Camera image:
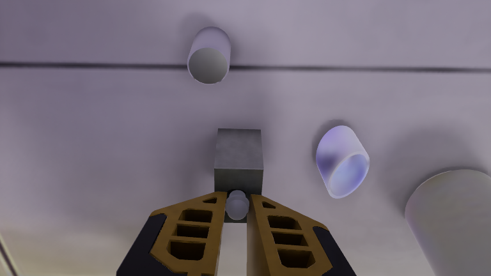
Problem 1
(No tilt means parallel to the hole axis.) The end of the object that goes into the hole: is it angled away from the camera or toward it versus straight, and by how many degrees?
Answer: Away from the camera, 7°
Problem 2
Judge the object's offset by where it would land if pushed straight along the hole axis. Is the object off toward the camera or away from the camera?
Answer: toward the camera
